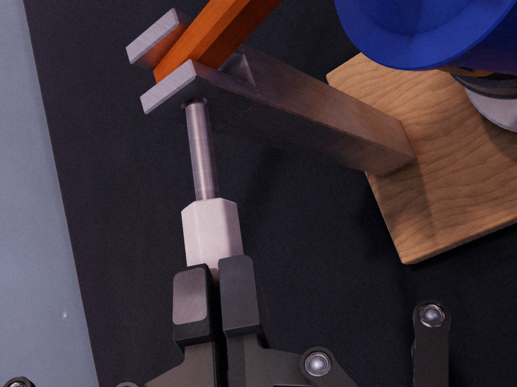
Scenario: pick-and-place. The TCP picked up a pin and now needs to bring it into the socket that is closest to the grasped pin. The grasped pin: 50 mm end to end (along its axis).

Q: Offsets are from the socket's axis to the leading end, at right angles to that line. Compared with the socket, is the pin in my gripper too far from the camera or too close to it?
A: It's too close to the camera.
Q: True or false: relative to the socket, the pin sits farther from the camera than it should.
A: False
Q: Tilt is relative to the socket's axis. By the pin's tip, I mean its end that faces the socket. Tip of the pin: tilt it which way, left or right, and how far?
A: 9° to the left
